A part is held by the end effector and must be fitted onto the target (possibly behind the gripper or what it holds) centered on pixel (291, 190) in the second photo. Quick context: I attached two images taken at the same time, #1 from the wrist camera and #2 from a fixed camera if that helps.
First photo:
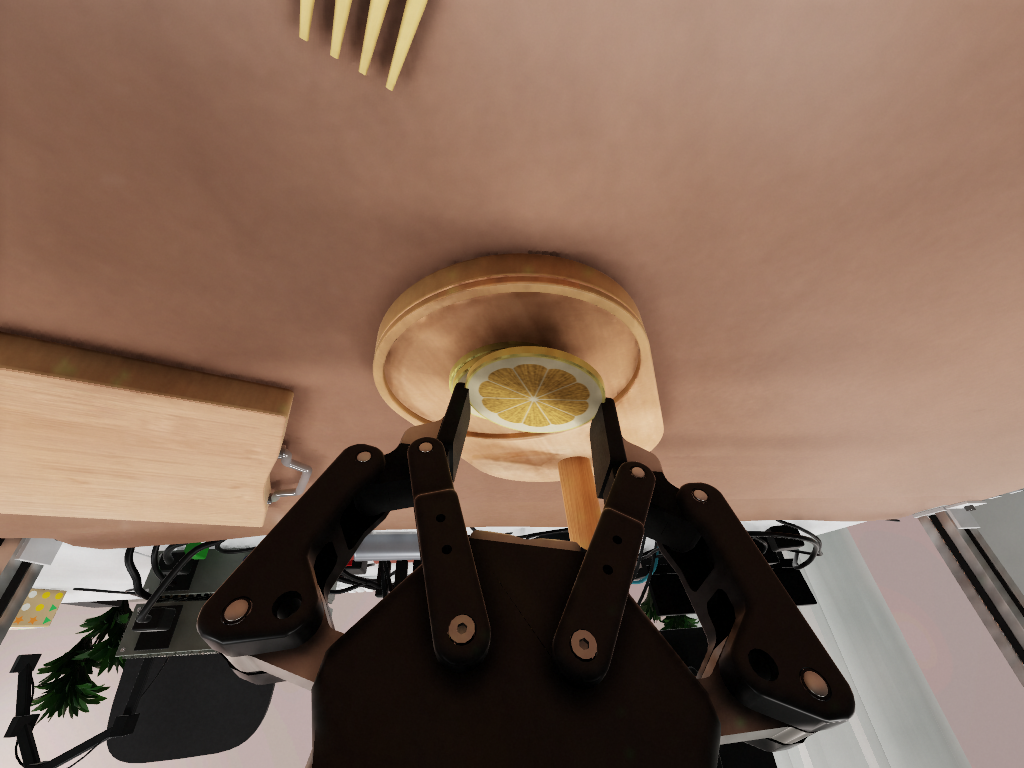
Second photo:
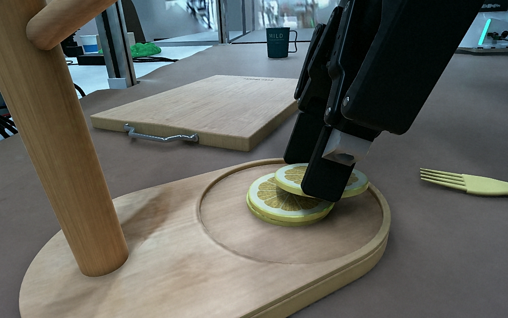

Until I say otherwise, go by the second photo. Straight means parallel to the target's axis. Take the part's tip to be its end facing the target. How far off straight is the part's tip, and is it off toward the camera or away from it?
10.0°, toward the camera
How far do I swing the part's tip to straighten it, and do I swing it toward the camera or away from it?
10.0°, away from the camera
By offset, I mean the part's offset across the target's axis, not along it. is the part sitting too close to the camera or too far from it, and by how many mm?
too close to the camera, 2.6 mm
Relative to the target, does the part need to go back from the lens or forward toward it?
Back from the lens, 2.6 mm.
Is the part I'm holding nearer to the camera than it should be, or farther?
It's nearer than it should be.
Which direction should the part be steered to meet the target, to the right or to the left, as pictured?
It should be steered to the left.
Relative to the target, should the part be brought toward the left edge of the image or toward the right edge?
It should be brought toward the left edge.
